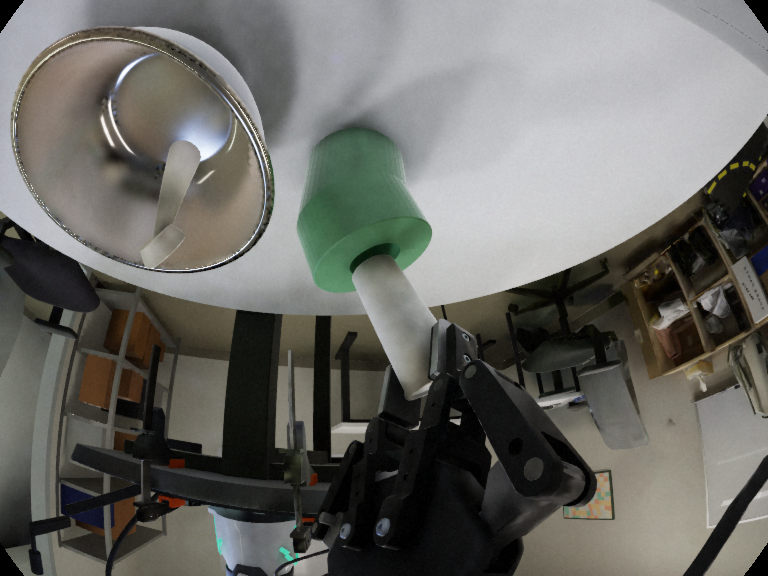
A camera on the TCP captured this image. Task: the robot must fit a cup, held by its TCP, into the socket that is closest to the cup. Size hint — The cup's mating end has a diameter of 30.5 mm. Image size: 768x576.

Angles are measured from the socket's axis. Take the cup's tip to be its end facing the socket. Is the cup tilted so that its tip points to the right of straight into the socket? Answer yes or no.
no
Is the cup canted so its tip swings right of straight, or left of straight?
Left
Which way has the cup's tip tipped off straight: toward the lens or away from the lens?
Away from the lens, by 8°.
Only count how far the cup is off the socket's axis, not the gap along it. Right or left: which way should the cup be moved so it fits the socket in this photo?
right
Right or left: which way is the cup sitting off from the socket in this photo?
left
